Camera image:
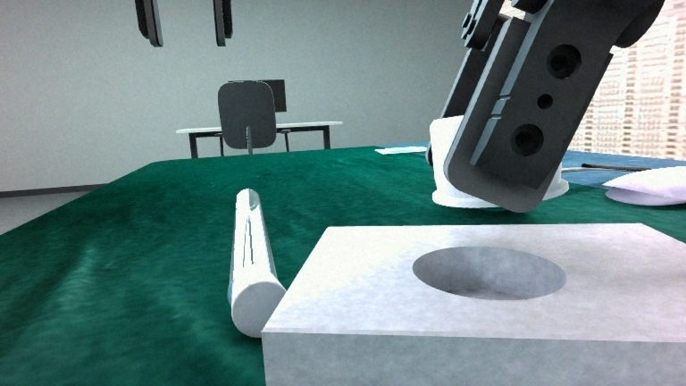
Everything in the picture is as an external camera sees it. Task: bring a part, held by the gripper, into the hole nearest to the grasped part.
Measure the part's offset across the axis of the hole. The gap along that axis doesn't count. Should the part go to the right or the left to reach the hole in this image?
The left
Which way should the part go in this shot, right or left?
It should go left.
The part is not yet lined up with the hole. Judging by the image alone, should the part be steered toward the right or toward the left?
Toward the left
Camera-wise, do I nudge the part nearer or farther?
nearer
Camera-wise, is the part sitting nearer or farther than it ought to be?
farther
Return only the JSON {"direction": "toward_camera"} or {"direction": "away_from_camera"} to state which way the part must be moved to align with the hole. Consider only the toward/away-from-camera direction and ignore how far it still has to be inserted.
{"direction": "toward_camera"}
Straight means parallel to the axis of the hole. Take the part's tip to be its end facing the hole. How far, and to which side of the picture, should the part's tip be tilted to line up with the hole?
6.1° to the left
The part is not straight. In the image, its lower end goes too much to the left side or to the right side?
right
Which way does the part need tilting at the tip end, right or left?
Left
